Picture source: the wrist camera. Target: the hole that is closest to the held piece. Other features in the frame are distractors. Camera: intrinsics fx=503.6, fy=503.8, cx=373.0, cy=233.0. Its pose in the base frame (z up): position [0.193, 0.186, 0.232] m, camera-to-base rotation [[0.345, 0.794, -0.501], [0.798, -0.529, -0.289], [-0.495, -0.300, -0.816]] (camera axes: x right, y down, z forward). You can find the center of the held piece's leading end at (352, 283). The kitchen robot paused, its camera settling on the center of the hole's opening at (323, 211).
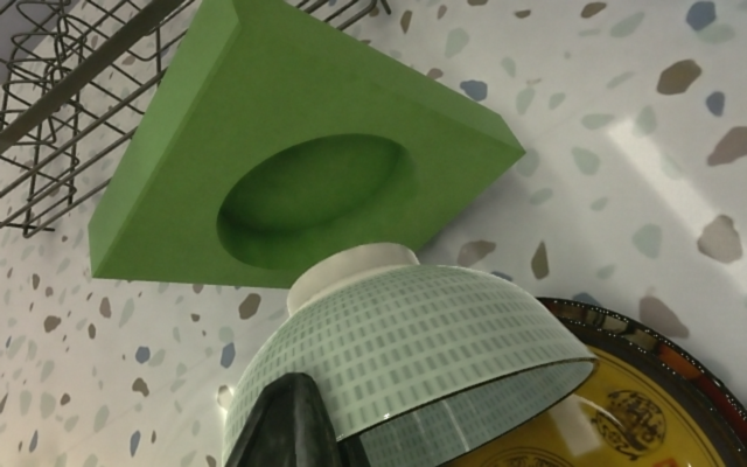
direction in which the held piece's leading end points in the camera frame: [-0.35, -0.78, 0.51]
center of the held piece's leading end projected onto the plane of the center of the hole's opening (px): (323, 206)
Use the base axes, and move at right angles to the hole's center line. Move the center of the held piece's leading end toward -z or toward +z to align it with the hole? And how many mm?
-z, 2.9 mm
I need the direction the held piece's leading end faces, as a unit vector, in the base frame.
[-1.00, -0.01, -0.01]
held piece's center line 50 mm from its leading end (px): (408, 422)
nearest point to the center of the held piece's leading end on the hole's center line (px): (353, 287)
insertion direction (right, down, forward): [-0.35, -0.79, 0.50]
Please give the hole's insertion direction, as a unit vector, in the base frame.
[-1.00, 0.00, 0.00]
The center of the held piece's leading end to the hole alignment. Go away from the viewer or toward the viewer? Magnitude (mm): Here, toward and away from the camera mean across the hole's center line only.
away, 3.4 mm
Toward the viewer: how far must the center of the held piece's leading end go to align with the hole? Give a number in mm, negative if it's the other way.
-3.4
